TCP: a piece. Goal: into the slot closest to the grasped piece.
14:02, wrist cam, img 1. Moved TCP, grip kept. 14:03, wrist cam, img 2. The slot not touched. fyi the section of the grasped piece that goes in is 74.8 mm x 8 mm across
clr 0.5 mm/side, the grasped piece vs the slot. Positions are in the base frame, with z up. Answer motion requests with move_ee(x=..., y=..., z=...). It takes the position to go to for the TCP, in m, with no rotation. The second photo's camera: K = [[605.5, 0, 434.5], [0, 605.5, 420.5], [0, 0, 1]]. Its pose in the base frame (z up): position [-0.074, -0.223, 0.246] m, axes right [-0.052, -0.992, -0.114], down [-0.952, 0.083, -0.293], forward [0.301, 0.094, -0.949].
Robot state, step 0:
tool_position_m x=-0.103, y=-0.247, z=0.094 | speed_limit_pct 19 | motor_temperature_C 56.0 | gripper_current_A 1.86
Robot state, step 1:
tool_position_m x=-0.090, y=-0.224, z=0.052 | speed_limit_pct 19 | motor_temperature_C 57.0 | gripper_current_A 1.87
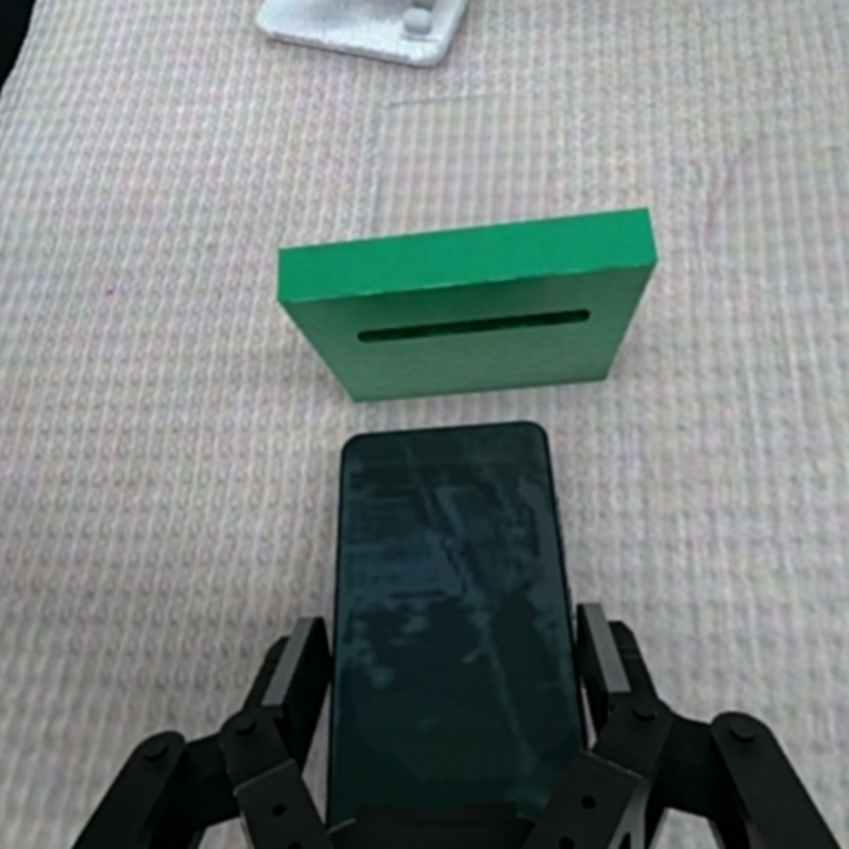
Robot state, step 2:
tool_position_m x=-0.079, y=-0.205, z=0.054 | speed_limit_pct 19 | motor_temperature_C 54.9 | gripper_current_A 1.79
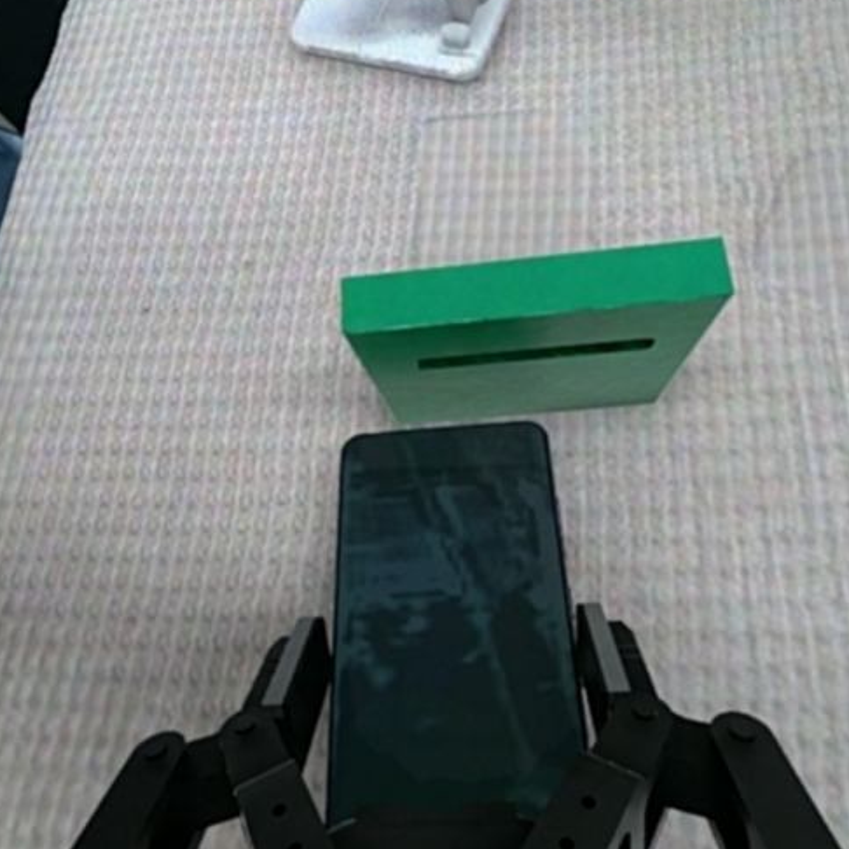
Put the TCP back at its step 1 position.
move_ee(x=-0.090, y=-0.224, z=0.052)
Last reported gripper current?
1.79 A
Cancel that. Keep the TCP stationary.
move_ee(x=-0.079, y=-0.205, z=0.054)
